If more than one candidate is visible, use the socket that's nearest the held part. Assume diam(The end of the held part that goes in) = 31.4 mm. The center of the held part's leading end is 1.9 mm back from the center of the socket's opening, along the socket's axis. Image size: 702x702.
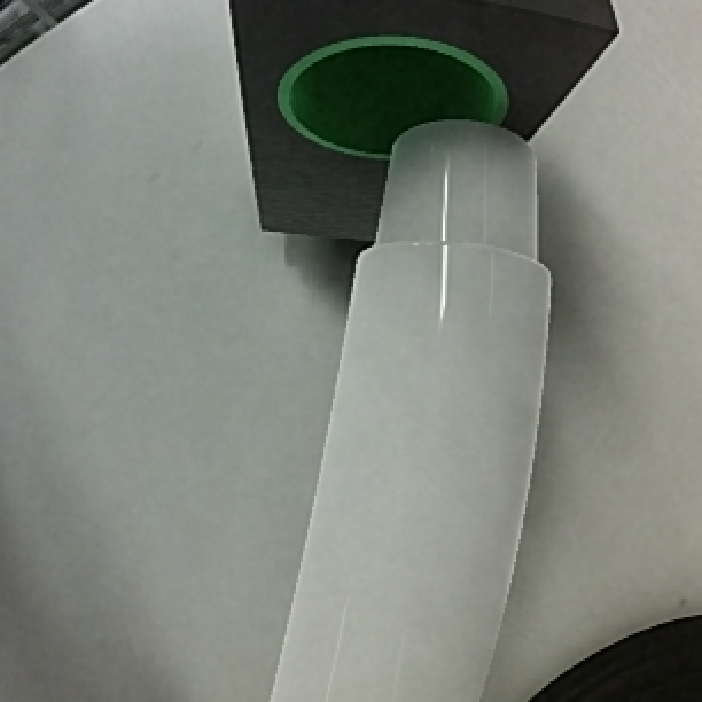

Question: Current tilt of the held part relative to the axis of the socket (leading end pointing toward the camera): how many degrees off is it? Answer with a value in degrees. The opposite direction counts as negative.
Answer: 0
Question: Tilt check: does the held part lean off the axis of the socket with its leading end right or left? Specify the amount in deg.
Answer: right, 5°
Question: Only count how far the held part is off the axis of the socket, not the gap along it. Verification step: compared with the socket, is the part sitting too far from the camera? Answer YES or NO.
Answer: YES
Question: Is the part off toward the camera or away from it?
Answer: away
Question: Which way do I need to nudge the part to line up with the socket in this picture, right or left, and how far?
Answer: Left, 12 mm
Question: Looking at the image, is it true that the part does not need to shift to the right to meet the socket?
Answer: Yes
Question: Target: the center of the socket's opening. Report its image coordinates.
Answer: (392, 109)
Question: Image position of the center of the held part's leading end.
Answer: (464, 153)
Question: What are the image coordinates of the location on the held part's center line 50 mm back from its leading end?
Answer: (429, 454)
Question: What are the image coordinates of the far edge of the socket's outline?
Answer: (398, 155)
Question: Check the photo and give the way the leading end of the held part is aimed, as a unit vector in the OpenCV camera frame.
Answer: [0.17, -0.94, 0.30]
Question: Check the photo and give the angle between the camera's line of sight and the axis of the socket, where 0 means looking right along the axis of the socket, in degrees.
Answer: 59°
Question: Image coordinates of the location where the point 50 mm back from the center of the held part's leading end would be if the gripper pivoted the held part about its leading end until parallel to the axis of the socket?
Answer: (458, 456)
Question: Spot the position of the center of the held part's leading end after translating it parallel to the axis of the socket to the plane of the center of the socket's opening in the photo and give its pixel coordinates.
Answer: (463, 144)
